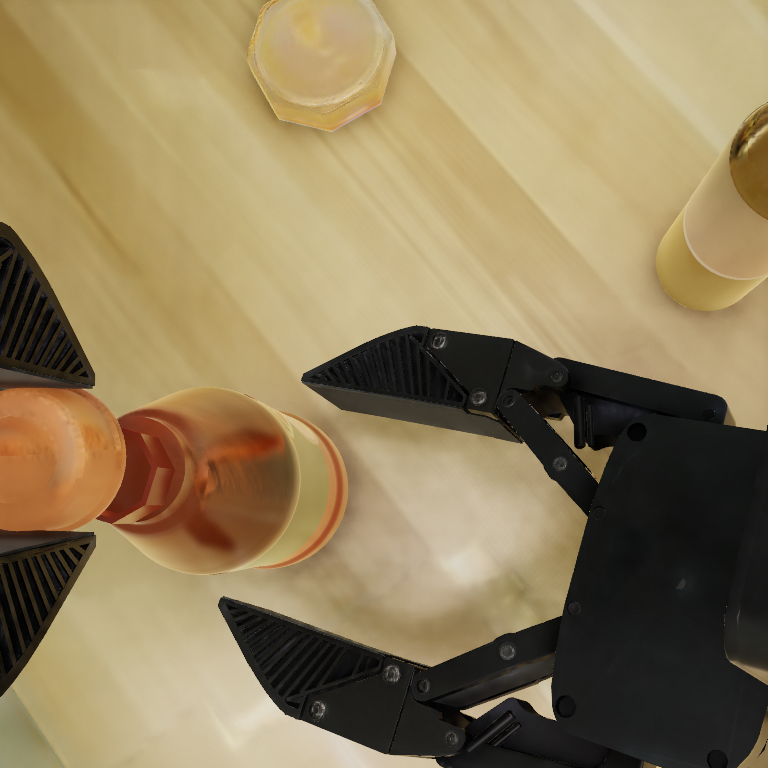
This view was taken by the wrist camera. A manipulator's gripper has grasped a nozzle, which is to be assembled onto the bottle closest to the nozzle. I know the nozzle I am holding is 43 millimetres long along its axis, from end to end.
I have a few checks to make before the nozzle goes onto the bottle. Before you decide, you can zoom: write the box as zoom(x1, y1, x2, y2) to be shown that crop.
zoom(0, 260, 290, 550)
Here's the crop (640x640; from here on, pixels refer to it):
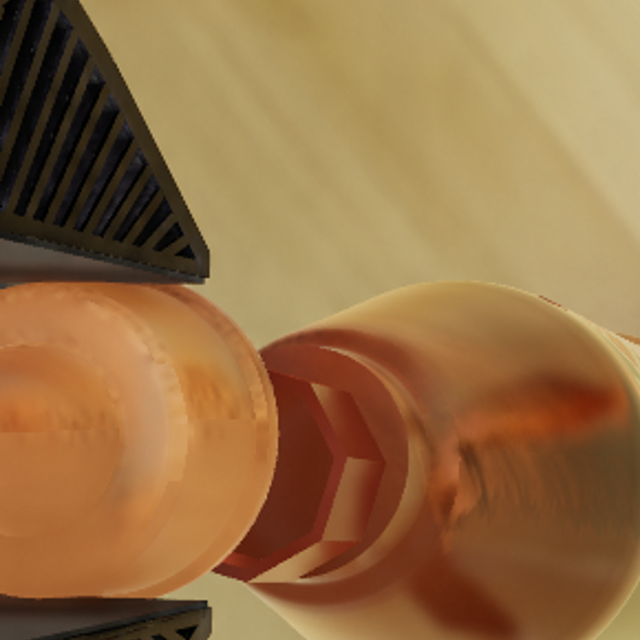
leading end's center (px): (124, 437)
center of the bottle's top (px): (238, 470)
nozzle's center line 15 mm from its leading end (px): (46, 438)
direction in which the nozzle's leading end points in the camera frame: [0.12, 0.07, 0.99]
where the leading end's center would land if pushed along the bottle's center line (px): (238, 453)
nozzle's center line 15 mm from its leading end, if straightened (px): (51, 426)

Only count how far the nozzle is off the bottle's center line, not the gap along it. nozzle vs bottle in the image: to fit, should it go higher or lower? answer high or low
low

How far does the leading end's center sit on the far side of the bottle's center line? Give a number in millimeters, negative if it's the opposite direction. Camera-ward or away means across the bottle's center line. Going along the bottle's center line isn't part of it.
0.4

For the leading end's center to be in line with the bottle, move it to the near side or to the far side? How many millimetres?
0.4 mm to the near side

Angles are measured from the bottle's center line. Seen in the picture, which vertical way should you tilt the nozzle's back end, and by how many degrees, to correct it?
Up, 4°

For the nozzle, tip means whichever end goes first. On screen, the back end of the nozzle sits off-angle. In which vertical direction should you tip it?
Up
